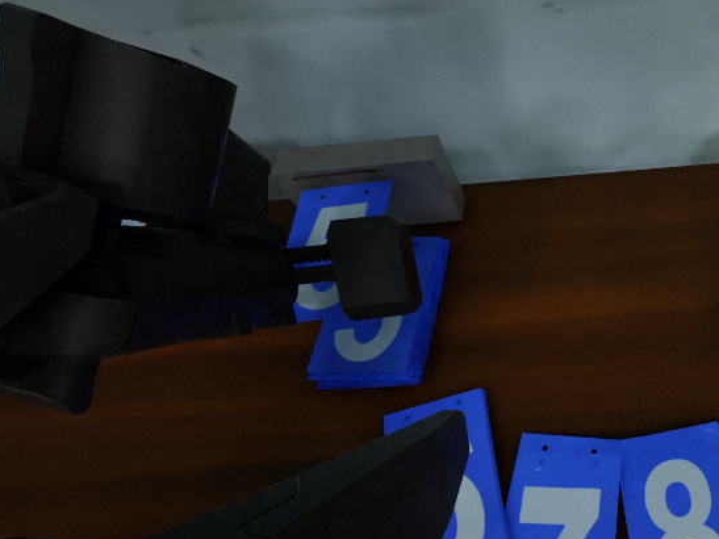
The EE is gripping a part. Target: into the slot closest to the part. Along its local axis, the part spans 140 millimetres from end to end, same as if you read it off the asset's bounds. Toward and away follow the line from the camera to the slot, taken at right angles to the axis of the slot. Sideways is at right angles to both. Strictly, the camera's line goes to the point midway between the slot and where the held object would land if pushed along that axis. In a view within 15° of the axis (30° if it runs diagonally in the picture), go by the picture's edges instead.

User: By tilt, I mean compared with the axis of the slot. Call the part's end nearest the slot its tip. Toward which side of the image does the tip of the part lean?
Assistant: Left
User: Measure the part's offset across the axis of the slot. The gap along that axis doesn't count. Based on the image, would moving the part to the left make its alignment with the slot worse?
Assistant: No
